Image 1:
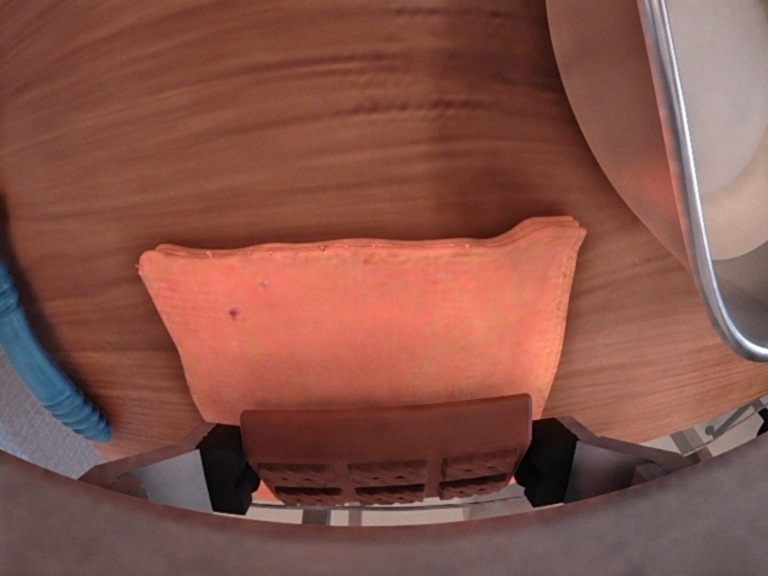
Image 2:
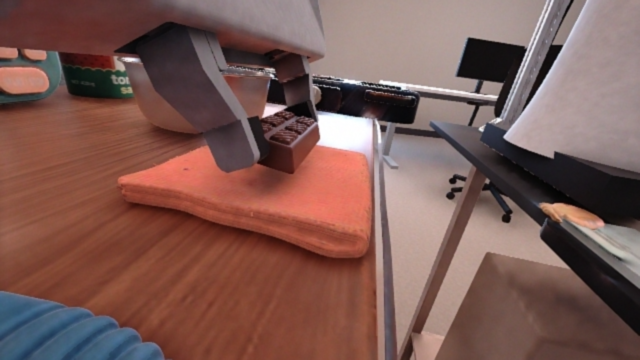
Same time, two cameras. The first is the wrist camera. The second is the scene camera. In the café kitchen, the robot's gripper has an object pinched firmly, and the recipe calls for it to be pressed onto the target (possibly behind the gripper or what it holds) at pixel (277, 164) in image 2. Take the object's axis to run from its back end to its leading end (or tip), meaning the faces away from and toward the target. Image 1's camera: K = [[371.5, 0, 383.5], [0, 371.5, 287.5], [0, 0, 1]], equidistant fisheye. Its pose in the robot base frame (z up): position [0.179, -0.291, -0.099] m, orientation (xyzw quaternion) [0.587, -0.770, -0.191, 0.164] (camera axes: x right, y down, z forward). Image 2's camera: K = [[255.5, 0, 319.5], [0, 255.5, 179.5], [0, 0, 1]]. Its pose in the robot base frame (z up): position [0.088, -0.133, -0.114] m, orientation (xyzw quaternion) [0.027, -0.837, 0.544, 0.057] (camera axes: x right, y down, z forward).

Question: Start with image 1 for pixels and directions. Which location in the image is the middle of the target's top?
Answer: [370, 415]
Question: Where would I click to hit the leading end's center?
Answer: [388, 444]
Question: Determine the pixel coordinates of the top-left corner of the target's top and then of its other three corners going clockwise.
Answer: [130, 255], [590, 224], [515, 489], [250, 501]
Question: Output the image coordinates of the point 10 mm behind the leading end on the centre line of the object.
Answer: [389, 479]
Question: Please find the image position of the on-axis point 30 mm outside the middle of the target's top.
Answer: [370, 513]
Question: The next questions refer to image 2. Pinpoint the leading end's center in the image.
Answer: [280, 144]
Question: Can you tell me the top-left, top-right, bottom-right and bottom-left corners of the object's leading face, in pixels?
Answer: [220, 152], [272, 124], [320, 139], [292, 175]
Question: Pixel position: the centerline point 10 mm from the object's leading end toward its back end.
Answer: [283, 127]
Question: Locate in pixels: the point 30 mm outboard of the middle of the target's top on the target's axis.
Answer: [280, 110]
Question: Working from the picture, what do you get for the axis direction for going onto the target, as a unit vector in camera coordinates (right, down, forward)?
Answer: [-0.12, 0.91, 0.40]
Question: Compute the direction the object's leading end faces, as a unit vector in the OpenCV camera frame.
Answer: [-0.25, 0.87, 0.42]
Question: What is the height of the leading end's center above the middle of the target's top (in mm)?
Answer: 10 mm
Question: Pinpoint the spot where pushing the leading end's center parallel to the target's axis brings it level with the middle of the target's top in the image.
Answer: [279, 161]
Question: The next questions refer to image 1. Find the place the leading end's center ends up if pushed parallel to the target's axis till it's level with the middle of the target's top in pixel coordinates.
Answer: [386, 414]
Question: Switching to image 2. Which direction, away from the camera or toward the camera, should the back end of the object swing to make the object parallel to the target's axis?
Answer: Away
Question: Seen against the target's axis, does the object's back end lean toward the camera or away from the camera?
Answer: Toward
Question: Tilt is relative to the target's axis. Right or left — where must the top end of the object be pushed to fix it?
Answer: It must be pushed to the left.
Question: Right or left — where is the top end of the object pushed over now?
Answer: It is pushed over to the right.
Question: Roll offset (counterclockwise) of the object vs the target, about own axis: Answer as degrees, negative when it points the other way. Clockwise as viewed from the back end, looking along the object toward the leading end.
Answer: 0
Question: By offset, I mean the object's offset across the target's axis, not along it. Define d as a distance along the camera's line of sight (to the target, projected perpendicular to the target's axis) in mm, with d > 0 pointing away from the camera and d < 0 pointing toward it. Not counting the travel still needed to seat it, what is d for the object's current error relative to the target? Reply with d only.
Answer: 4
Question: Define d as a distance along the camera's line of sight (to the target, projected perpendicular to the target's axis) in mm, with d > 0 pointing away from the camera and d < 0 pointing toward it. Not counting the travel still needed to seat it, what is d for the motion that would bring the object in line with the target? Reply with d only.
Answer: -4
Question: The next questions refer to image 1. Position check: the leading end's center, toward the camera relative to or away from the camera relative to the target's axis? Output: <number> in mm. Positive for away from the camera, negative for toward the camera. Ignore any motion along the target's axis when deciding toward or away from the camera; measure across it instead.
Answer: -1
